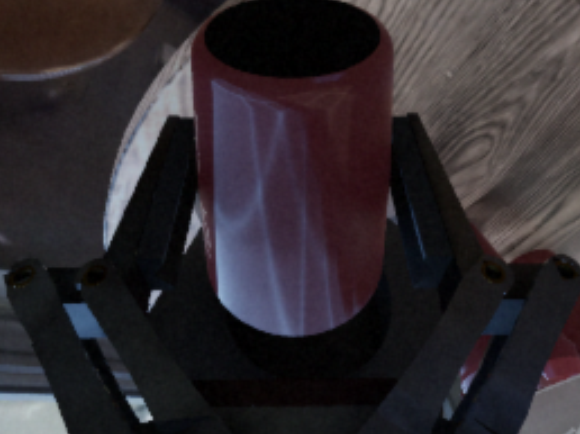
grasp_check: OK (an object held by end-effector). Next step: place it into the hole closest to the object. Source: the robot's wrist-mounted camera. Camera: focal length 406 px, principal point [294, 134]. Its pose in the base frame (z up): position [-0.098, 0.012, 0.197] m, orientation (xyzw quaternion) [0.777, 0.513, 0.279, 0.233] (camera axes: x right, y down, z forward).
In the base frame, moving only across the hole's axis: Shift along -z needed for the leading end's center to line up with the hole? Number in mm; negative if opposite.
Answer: -8.9
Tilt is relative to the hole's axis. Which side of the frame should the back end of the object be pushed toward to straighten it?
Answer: Right
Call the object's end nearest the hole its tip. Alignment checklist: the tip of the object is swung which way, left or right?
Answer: right
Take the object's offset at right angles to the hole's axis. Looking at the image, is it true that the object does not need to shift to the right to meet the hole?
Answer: No
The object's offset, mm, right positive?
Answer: -8.5 mm
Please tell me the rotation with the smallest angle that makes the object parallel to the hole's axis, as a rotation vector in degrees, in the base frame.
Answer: [0, 0, -3]
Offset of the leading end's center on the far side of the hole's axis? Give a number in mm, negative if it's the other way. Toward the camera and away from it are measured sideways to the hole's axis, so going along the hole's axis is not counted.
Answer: 6.6
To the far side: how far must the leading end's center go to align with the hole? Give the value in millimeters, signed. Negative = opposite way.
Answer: -6.6
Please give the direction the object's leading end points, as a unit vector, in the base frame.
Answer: [0.95, -0.31, 0.00]
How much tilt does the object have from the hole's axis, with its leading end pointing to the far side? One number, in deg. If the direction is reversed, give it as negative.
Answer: 1
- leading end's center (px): [294, 246]
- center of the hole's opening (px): [307, 289]
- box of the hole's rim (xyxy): [222, 221, 391, 383]
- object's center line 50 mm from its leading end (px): [293, 175]
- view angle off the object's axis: 33°
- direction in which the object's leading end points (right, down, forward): [0.01, 0.75, 0.66]
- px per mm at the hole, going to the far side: 1.8
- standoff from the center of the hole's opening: 26.8 mm
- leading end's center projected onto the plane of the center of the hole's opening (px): [292, 276]
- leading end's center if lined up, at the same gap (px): [311, 260]
